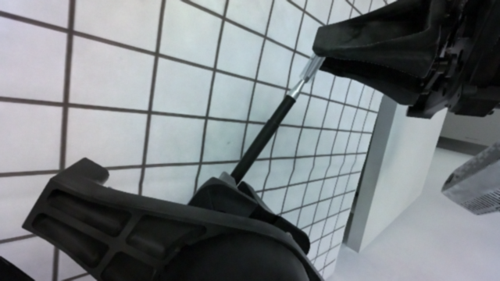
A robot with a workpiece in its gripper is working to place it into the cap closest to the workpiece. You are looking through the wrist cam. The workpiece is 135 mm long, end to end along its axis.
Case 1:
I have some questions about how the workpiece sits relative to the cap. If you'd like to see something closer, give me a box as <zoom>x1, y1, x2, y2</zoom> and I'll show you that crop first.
<zoom>230, 30, 330, 130</zoom>
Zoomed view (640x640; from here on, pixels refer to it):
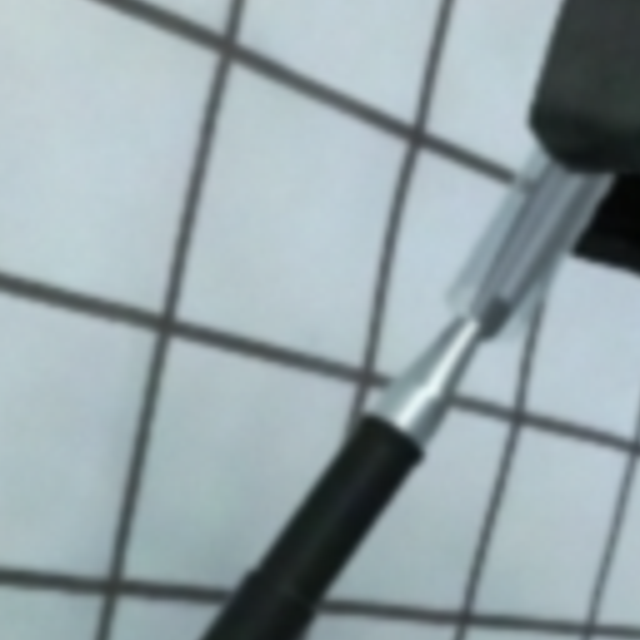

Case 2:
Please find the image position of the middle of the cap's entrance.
(484, 313)

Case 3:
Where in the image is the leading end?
(472, 323)

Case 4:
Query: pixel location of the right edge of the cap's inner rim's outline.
(519, 333)

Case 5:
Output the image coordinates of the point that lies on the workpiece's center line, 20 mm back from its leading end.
(369, 469)

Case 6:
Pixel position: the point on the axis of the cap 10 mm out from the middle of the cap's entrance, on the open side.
(442, 384)

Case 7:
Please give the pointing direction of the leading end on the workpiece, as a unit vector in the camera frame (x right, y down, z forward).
[0.57, -0.82, 0.00]

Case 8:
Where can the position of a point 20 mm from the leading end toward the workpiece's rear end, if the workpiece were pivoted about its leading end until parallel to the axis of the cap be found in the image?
(386, 467)

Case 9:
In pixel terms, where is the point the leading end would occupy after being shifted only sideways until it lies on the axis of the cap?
(472, 333)

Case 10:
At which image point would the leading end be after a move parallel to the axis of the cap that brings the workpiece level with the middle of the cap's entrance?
(483, 302)

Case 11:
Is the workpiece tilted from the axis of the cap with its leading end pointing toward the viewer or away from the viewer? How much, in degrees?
toward, 11°

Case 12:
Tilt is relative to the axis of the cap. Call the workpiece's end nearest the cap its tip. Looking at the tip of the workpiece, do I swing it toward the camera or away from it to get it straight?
Away

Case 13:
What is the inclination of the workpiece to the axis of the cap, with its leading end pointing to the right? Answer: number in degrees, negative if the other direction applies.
+5

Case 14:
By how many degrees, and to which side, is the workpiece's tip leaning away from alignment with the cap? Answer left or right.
5 degrees, right

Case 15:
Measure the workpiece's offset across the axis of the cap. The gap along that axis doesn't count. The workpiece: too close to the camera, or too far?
Too close
